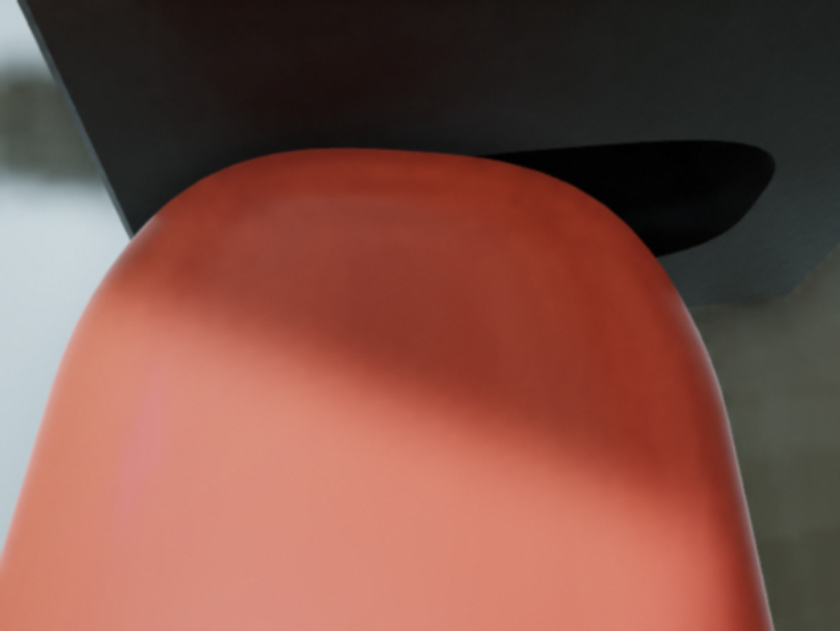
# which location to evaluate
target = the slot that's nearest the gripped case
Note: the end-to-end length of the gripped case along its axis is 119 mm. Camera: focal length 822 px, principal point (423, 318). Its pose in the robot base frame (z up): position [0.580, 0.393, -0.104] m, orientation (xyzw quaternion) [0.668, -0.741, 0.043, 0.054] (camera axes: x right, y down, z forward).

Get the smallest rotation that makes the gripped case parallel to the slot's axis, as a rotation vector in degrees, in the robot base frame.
[5, 1, 9]
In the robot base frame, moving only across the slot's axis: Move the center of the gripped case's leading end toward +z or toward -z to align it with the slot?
-z
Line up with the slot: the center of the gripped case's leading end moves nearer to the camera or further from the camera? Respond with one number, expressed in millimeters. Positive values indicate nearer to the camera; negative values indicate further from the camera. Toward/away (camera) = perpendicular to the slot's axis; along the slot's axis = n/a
-14.9
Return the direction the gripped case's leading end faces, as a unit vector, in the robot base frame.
[0.89, -0.17, -0.42]
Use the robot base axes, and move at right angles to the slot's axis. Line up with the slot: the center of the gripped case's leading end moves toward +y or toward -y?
-y
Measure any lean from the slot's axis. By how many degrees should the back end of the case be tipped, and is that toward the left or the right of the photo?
10°, toward the right.
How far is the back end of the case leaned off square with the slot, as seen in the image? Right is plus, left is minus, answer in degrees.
-10°
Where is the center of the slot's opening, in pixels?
(542, 219)
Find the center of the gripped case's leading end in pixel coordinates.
(402, 184)
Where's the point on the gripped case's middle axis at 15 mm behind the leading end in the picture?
(393, 405)
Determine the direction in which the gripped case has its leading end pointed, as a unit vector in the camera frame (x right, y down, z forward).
[0.02, -0.91, 0.42]
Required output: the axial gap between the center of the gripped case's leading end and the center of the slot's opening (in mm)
3.8
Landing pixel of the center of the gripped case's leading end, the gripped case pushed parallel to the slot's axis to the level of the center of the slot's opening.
(394, 136)
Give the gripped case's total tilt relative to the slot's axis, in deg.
10
